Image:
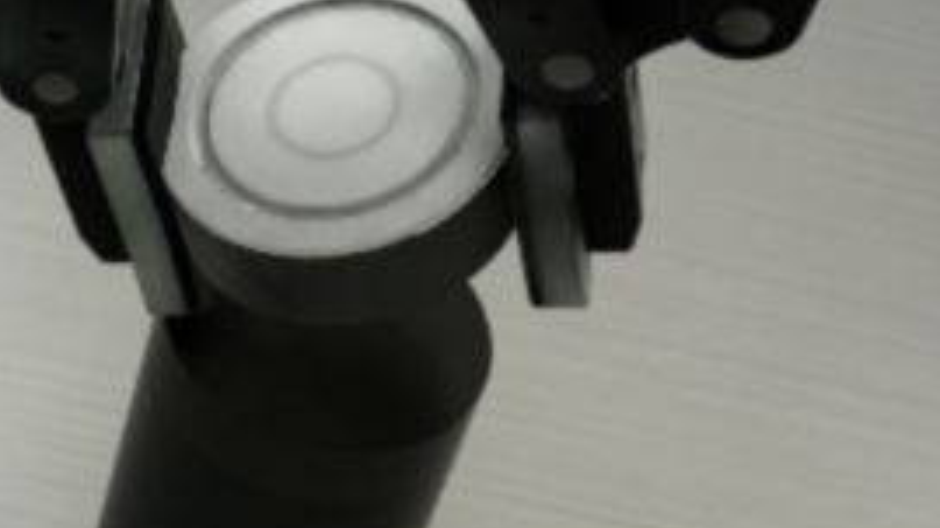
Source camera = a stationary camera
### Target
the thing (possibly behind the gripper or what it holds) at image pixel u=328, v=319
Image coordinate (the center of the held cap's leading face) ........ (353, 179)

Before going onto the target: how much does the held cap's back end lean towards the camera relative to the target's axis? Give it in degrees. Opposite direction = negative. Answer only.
11
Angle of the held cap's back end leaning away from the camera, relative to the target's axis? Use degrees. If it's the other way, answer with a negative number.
-11
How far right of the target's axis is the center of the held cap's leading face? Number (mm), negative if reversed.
-2
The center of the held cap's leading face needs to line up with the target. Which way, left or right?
Right
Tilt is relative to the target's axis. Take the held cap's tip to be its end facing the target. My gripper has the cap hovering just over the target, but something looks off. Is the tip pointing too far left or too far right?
Too far right.
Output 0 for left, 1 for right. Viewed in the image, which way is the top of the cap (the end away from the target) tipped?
0
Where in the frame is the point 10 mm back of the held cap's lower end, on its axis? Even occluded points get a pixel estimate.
(338, 122)
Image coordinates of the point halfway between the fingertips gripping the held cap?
(377, 259)
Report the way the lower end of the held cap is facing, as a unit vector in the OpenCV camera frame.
[0.16, 0.61, 0.77]
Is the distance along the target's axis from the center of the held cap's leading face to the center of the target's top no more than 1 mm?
No
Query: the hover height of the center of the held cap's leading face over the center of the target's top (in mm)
24 mm
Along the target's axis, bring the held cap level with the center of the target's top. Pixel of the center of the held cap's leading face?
(307, 321)
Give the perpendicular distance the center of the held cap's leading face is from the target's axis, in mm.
3 mm
